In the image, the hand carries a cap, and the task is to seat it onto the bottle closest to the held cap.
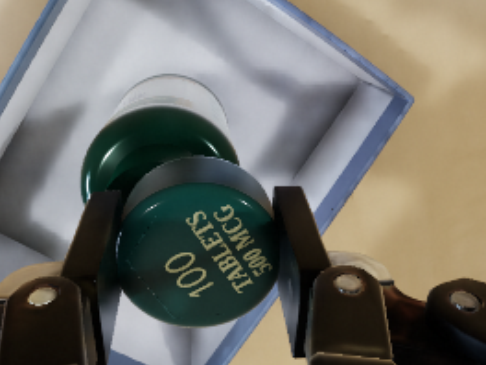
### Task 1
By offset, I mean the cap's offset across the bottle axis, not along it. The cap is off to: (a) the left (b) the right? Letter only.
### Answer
b
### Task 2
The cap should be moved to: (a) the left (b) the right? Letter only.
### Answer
a
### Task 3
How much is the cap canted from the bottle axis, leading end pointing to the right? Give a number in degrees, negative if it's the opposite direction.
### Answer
+1
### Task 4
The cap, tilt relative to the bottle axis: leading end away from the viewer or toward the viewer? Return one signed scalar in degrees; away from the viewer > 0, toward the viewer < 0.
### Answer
-7
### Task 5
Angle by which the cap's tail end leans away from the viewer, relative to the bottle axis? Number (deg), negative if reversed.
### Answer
+7
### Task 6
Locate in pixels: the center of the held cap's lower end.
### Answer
(199, 224)
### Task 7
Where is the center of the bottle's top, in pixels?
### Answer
(157, 217)
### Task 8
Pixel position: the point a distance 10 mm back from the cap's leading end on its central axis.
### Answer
(198, 245)
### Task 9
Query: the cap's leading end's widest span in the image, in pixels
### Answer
151
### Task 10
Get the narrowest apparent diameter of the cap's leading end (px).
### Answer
131
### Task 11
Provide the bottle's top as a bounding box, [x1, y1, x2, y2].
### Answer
[98, 162, 215, 270]
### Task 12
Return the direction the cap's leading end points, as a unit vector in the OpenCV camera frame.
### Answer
[-0.08, -0.37, 0.92]
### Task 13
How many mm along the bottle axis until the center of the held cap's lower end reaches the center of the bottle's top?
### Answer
4.7 mm
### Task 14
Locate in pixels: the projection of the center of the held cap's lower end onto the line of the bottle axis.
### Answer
(156, 224)
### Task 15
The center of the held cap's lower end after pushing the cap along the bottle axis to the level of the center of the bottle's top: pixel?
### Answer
(198, 217)
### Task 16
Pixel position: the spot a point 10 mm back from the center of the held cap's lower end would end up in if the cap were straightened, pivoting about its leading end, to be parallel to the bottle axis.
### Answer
(199, 240)
